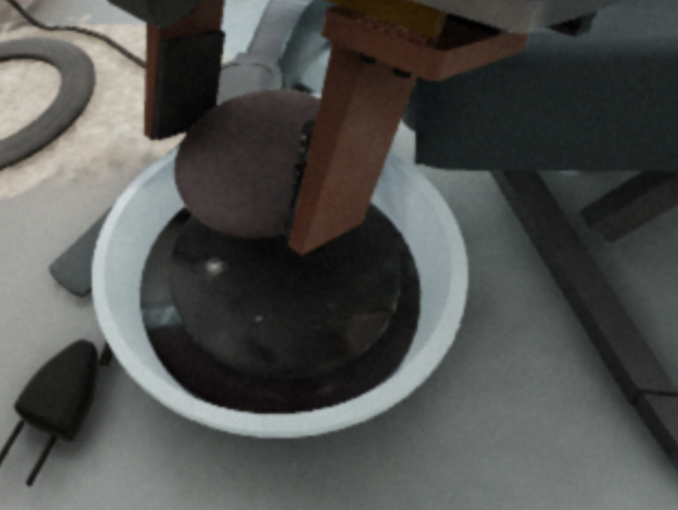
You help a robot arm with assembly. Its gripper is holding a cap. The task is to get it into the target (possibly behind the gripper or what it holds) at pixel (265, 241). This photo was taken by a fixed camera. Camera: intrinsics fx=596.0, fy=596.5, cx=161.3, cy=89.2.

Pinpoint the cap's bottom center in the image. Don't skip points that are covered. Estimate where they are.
(262, 161)
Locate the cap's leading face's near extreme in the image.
(277, 237)
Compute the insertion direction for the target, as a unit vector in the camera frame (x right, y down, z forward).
[0.21, 0.79, 0.58]
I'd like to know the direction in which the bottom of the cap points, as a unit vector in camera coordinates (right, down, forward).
[0.31, 0.70, 0.64]
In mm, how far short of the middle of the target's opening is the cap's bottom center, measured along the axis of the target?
14.3 mm
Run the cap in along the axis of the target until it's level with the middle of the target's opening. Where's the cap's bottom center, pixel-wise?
(267, 191)
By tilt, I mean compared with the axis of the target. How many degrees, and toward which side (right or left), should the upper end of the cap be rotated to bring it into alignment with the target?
5.7° to the right
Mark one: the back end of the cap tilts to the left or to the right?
left
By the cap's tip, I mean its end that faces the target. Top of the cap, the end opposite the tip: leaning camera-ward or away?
Camera-ward
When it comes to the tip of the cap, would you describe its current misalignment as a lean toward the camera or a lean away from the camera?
Away
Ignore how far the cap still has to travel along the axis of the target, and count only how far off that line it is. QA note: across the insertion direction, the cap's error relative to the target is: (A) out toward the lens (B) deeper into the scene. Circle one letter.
B
